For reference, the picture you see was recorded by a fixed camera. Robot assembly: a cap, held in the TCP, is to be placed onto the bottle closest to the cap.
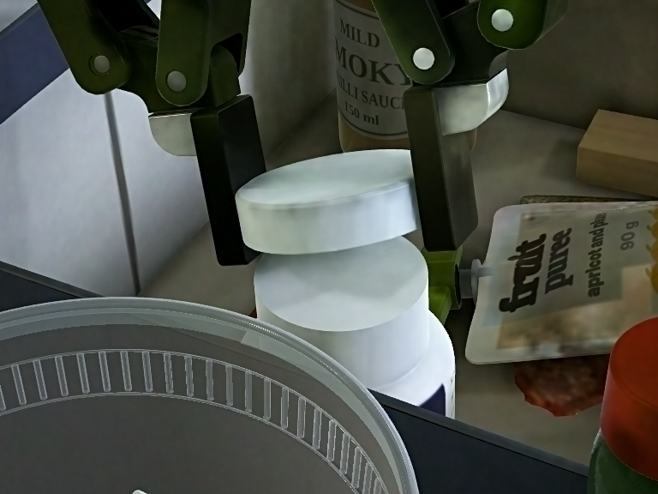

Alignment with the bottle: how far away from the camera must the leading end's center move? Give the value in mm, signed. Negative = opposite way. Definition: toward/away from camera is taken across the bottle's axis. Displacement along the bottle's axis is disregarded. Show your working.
Leading end at [342, 223], bottle at [340, 274]
Gap along the axis ≈ 11.5 mm
Pushed straight on, it lands at [344, 262]
Its miss has a component of 12.0 px away from the camera
Scale that way ≈ 2.63 px/mm
Offset = 12.0 / 2.63 = 4.6 mm
=> -4.6
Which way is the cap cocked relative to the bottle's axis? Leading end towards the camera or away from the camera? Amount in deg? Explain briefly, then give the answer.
If it were straight, the cap would be seen about 54° from end-on
It's seen about 75° from end-on
Its rear end leans 75 - 54 = 21° away from the camera, so its leading end points towards the camera
=> Towards, 21°
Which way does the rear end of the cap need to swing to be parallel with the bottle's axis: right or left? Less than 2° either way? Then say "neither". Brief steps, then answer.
Leading end at [342, 223]
10 mm back along its center line: [335, 181]
If it were straight, that would be at [340, 187]
The difference has a component of 5.2 px left
At about 4.37 px/mm, that's 5.2 / 4.37 = 1.2 mm
Its rear end leans asin(1.2 / 10) = 7° that way, so its leading end points right
=> Right
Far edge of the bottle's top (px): [338, 222]
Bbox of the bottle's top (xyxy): [255, 223, 427, 330]
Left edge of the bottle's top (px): [253, 278]
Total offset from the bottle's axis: 4.7 mm
